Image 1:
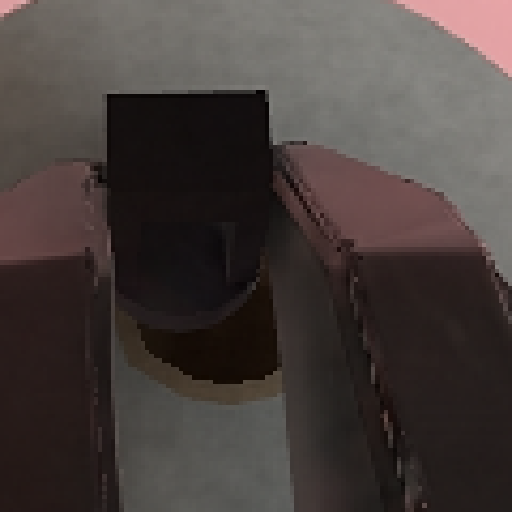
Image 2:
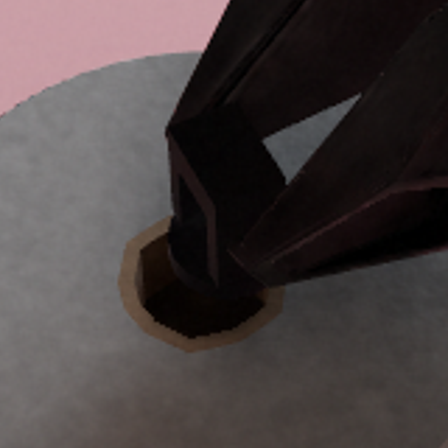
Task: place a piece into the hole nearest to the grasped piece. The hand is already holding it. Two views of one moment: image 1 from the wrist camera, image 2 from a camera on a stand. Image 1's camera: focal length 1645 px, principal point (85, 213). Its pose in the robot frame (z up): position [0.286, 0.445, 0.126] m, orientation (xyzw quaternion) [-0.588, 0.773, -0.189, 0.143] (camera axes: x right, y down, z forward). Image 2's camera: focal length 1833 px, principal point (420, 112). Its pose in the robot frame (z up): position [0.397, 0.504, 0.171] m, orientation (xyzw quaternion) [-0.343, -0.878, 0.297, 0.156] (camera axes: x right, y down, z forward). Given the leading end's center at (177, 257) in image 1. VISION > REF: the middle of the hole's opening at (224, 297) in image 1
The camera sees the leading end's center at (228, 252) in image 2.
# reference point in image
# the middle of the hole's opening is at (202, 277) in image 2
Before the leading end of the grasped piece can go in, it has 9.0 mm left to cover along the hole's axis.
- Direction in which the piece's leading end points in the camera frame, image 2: [-0.07, 0.62, 0.78]
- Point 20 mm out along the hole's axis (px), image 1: (248, 166)
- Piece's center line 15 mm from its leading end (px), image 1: (188, 149)
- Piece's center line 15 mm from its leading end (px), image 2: (226, 159)

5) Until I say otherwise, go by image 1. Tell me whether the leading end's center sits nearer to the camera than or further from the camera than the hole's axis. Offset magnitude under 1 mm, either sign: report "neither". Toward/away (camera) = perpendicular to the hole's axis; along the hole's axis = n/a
Nearer

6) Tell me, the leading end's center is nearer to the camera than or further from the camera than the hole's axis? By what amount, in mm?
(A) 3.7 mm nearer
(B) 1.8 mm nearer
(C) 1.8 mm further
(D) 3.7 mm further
B
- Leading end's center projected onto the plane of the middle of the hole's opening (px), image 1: (171, 311)

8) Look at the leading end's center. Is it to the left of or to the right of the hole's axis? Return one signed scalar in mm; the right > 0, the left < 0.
-3.8

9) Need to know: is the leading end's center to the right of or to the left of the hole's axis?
Left
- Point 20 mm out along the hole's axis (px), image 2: (198, 157)
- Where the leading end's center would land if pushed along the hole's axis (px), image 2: (229, 303)

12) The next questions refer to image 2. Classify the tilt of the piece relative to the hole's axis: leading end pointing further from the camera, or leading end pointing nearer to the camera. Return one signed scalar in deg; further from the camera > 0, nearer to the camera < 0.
1

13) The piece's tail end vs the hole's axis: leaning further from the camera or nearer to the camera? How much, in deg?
Nearer, 1 deg

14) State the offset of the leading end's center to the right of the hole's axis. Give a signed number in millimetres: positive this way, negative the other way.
2.6
